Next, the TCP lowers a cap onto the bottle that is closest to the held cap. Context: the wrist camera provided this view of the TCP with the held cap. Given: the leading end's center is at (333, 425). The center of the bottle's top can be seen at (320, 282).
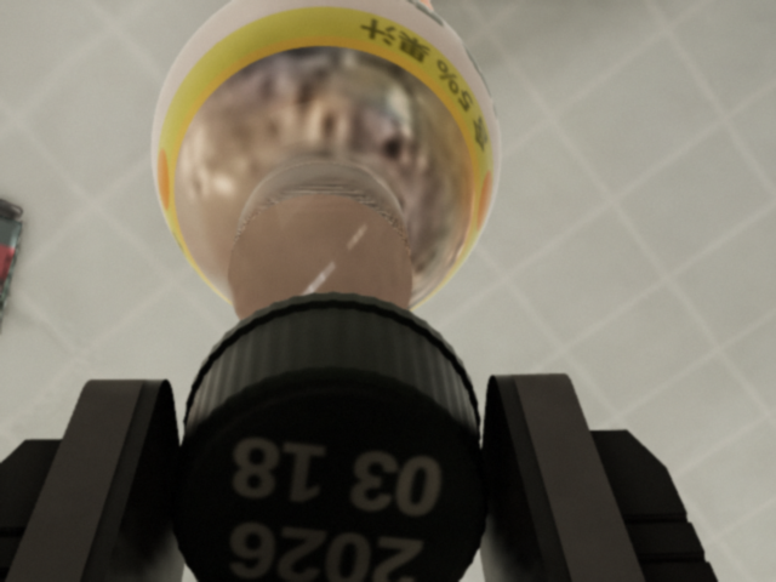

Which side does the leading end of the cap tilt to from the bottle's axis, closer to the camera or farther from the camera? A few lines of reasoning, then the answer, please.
If it were straight, the cap would be seen about 32° from end-on
It's seen about 29° from end-on
Its back end leans 32 - 29 = 3° closer to the camera, so its leading end points farther from the camera
Final answer: Farther

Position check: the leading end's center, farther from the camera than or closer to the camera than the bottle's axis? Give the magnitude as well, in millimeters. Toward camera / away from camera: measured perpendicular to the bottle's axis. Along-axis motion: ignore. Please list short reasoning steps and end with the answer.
Leading end at (333, 425), bottle at (320, 282)
Gap along the axis ≈ 31.7 mm
Pushed straight on, it lands at (334, 302)
Its miss has a component of 19.9 px farther from the camera
Scale that way ≈ 6.77 px/mm
Offset = 19.9 / 6.77 = 2.9 mm
Final answer: 2.9 mm farther

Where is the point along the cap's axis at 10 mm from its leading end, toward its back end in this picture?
(332, 477)

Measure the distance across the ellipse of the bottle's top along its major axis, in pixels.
185

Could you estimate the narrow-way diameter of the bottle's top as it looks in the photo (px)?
169

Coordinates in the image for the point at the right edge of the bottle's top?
(413, 285)

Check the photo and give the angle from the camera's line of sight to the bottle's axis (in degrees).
23

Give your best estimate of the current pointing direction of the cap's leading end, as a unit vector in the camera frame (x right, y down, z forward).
[-0.04, -0.36, 0.93]

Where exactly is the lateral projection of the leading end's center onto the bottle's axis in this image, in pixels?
(314, 401)

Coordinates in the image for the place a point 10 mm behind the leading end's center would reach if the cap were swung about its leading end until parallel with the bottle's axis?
(332, 481)

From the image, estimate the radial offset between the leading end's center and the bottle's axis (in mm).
3.6

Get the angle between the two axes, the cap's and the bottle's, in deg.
2
